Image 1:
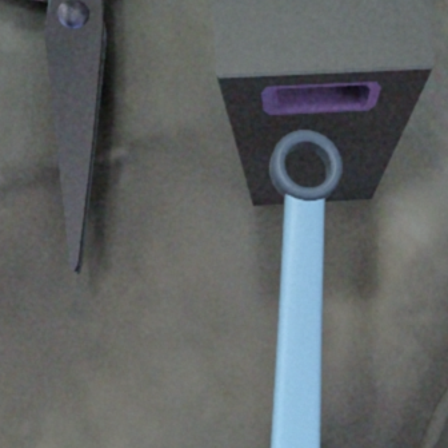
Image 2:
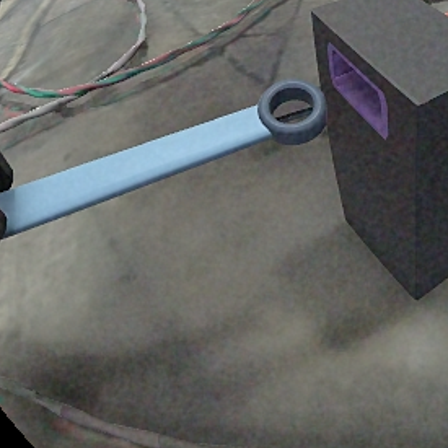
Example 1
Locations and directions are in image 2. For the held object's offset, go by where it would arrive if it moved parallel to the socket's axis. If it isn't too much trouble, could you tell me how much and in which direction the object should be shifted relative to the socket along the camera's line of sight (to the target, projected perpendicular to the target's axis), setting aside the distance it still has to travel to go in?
4 mm toward the camera
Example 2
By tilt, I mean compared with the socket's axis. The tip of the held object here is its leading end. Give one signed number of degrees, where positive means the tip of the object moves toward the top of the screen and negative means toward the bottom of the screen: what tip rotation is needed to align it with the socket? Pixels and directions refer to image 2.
3.6
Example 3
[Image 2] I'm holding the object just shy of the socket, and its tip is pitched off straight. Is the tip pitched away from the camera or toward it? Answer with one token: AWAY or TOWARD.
TOWARD
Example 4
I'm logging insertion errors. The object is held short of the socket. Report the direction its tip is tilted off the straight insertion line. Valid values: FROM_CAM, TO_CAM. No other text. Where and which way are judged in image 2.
TO_CAM
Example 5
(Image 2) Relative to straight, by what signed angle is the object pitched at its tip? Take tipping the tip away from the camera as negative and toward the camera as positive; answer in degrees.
+5.0°
